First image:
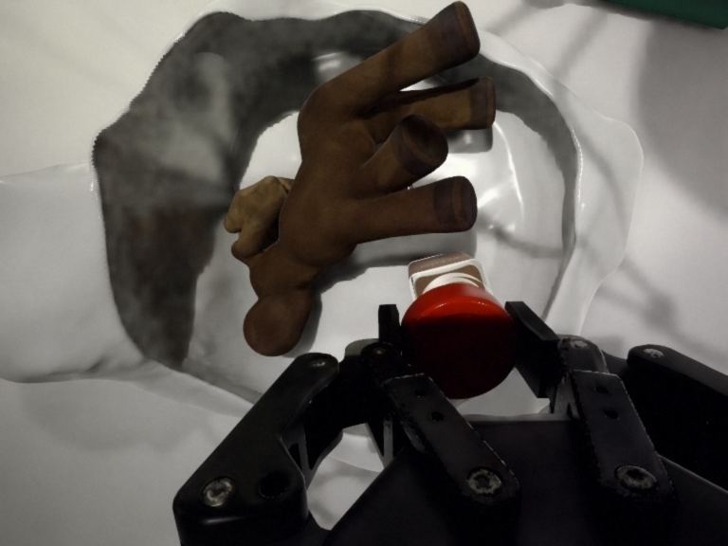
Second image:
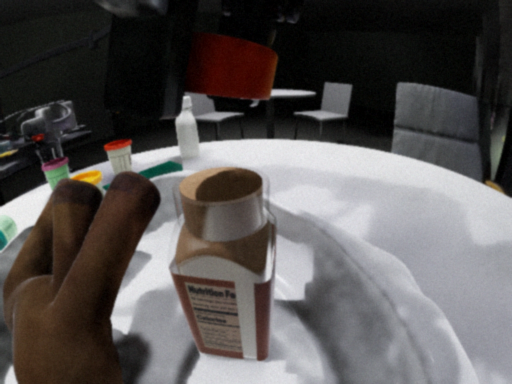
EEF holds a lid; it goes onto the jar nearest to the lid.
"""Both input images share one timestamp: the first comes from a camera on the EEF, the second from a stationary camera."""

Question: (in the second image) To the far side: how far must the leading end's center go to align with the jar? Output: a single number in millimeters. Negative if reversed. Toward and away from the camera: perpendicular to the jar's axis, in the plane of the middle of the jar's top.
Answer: 5.9
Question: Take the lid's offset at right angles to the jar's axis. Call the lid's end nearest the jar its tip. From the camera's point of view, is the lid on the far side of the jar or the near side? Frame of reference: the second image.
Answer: The near side
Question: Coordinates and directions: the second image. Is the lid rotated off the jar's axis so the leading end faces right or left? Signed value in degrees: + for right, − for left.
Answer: -12
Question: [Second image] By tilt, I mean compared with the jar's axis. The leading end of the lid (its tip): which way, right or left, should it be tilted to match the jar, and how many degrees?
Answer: Right, 12°
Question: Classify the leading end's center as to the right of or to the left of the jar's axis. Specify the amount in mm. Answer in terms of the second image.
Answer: 3.6 mm left
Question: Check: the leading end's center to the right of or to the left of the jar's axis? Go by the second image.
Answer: left
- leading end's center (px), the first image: (453, 333)
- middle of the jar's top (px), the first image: (459, 314)
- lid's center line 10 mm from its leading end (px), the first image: (458, 345)
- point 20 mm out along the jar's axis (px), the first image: (464, 324)
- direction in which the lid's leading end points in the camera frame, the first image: [0.02, -0.31, 0.95]
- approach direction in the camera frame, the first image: [0.11, -0.12, 0.99]
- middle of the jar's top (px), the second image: (220, 181)
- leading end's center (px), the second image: (202, 88)
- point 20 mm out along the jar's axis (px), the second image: (216, 130)
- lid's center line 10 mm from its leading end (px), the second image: (207, 58)
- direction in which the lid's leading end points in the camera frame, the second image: [-0.19, 0.88, 0.43]
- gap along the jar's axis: 35.8 mm
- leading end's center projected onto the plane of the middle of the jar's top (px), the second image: (211, 188)
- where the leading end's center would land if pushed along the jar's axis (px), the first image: (445, 314)
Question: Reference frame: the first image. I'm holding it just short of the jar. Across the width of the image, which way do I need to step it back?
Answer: To the right.
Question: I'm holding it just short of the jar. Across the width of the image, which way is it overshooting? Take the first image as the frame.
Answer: To the left.
